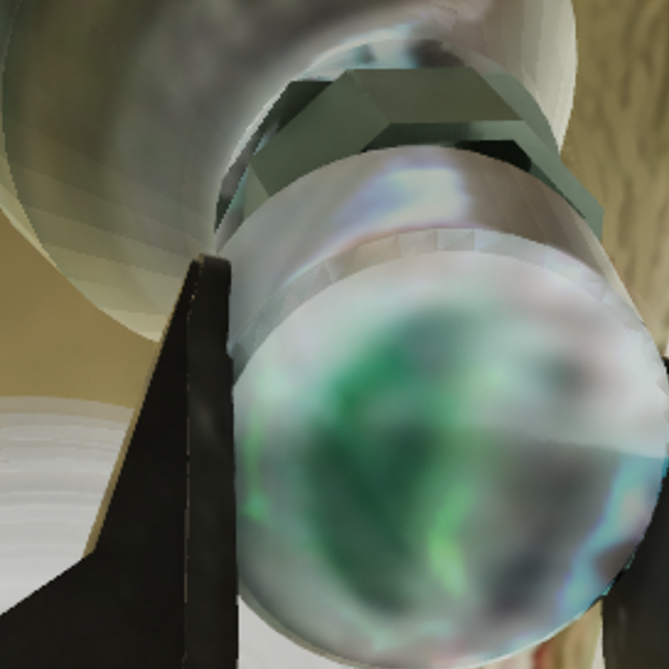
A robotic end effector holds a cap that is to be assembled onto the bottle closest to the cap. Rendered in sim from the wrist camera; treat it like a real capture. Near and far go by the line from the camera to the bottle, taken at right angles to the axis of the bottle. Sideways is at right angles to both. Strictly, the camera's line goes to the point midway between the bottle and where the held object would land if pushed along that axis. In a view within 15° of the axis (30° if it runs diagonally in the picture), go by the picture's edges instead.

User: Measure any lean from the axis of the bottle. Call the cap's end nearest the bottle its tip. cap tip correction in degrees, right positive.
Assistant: -7
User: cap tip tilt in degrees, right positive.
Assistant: 7
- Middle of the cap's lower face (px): (406, 352)
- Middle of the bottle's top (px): (442, 280)
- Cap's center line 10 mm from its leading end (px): (430, 430)
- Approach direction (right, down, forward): [-0.29, -0.24, 0.93]
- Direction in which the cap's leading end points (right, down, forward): [-0.15, -0.25, 0.96]
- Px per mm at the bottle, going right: 14.4
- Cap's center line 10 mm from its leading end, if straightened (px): (453, 426)
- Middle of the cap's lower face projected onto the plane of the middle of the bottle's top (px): (383, 316)
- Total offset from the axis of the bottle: 4.8 mm
